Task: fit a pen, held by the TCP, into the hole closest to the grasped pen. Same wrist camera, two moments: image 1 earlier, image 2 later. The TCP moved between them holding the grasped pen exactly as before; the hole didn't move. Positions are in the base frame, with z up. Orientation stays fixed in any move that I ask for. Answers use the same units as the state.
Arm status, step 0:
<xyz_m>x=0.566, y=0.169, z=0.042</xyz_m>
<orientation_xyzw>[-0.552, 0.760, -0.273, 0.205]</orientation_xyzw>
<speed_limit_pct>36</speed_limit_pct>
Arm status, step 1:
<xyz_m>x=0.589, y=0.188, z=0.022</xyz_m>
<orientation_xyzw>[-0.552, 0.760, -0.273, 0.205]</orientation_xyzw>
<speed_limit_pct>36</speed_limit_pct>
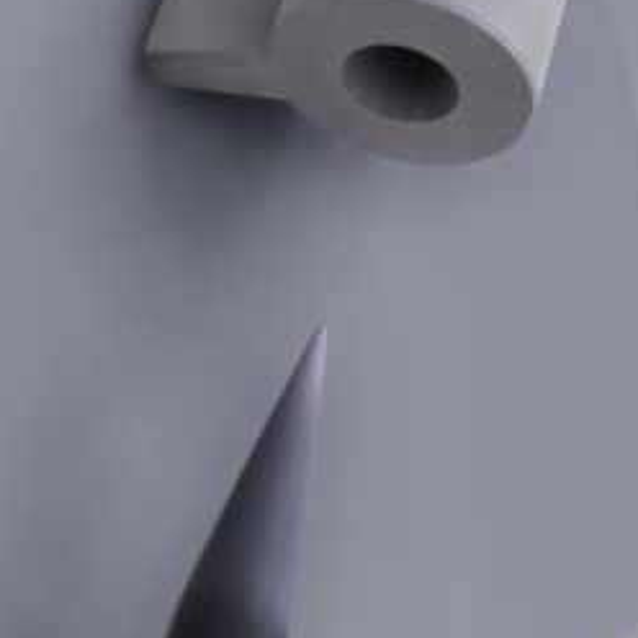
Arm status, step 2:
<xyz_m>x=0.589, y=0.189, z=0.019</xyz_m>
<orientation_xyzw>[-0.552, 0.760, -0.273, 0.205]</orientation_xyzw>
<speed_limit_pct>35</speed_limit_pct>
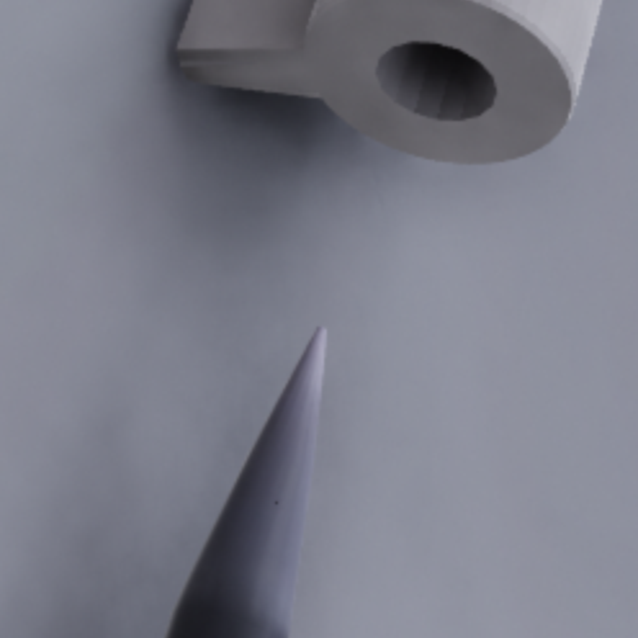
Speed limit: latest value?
35%
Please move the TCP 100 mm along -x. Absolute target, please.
x=0.489, y=0.189, z=0.019
